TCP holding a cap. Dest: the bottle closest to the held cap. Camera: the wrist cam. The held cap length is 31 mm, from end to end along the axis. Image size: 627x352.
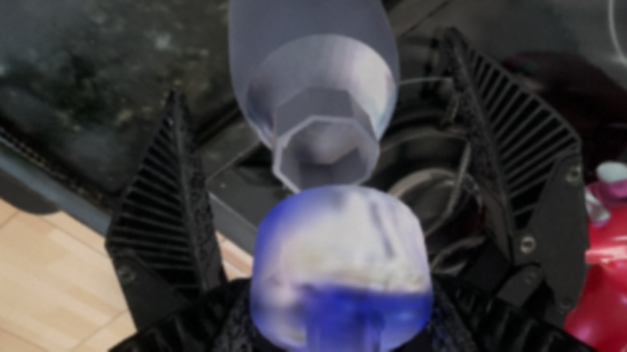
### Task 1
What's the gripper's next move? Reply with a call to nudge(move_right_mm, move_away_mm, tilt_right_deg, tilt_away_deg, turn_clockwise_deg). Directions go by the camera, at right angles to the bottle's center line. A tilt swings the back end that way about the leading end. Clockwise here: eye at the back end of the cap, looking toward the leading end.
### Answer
nudge(0.2, 4.0, 6, -5, 0)
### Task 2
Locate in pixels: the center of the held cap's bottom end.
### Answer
(339, 240)
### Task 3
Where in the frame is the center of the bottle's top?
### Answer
(325, 159)
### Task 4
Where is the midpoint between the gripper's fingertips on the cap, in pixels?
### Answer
(339, 254)
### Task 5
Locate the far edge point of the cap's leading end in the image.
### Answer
(348, 288)
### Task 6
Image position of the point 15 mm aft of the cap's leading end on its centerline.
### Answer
(341, 315)
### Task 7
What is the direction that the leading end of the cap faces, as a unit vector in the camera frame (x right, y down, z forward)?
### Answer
[-0.02, -0.63, 0.77]
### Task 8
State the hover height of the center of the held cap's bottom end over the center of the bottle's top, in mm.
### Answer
29.6
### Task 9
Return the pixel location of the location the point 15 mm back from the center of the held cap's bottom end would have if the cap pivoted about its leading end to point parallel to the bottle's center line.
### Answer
(351, 308)
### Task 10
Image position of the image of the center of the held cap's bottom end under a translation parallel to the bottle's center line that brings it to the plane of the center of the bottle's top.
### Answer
(322, 145)
